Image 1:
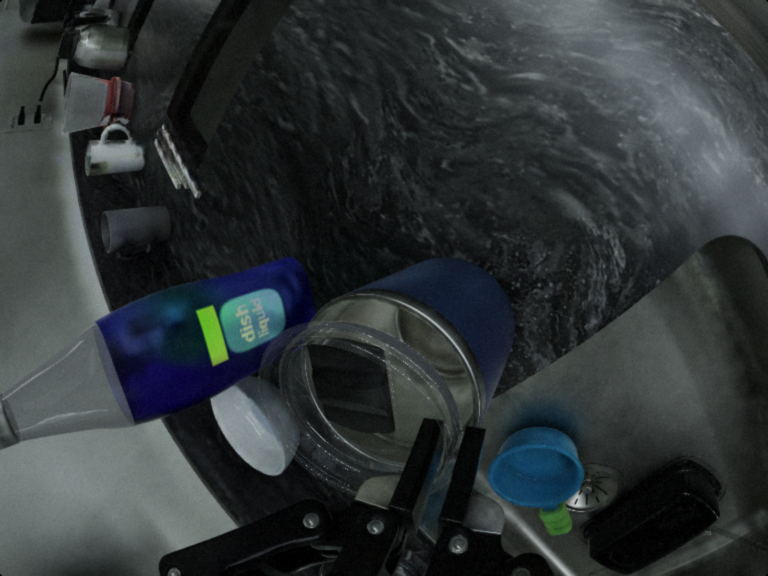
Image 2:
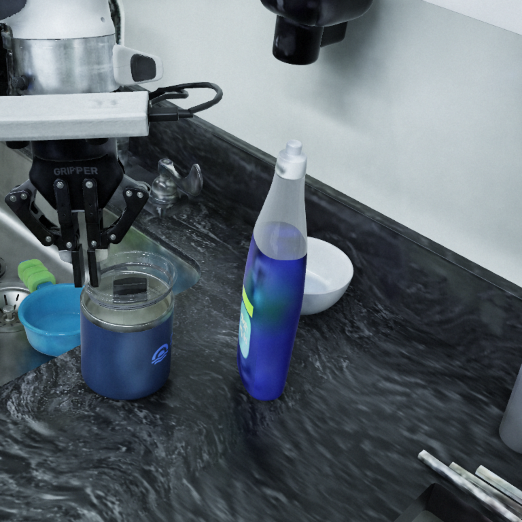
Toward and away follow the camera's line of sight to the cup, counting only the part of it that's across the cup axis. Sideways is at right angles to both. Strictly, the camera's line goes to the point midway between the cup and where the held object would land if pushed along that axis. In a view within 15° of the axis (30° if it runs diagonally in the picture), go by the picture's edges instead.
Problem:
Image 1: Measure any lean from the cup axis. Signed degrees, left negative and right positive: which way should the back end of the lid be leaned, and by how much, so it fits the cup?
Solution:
-8°
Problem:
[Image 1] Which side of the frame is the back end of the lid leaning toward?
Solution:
Right
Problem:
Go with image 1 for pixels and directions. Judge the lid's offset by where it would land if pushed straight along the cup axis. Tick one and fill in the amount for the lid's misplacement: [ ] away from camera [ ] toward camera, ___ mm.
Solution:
Away from camera, 4.1 mm
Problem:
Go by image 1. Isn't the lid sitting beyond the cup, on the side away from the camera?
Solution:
Yes
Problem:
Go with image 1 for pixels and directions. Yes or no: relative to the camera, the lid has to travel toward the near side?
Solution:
Yes
